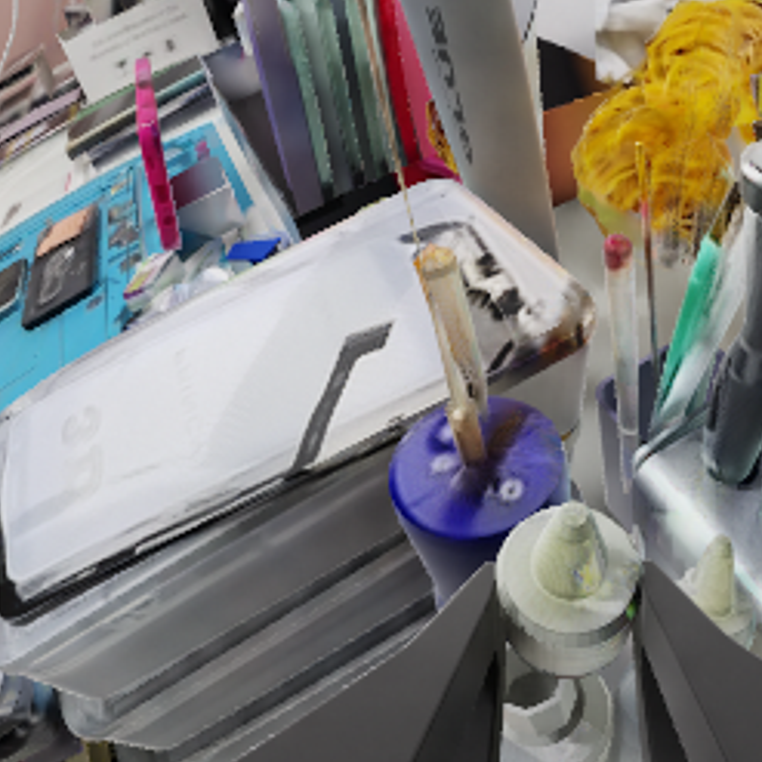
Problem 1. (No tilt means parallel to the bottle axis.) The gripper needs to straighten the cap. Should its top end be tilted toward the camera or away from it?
away
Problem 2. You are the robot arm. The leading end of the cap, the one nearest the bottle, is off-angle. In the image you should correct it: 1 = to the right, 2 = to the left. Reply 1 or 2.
1
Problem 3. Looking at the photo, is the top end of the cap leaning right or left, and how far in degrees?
Right, 4°
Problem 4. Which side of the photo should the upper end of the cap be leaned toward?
The left.
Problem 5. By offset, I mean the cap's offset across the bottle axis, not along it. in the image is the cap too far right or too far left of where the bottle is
too far right
